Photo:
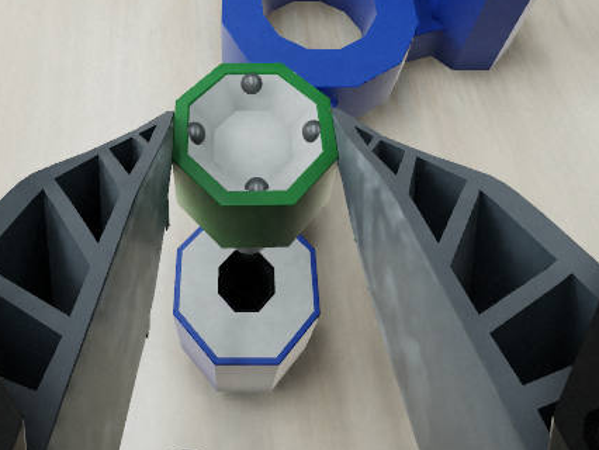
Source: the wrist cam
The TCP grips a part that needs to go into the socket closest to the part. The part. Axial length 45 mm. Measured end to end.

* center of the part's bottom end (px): (248,233)
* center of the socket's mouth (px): (246,280)
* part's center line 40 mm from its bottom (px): (253,141)
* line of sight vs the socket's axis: 15°
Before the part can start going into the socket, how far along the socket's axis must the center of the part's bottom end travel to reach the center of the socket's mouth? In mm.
Can't tell exactly from nearly end-on: probably 15 to 34 mm. A side view would settle it.
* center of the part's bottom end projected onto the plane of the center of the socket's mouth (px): (246,259)
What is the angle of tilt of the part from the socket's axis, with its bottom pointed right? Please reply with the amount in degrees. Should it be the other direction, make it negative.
1
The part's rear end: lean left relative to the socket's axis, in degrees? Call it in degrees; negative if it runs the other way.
1
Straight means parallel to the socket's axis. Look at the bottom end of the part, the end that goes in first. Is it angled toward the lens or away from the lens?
toward
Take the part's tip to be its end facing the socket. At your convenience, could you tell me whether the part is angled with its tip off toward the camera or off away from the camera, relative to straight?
Toward
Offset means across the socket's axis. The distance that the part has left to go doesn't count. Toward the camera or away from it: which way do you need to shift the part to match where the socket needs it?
Toward
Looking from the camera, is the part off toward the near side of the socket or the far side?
Far side
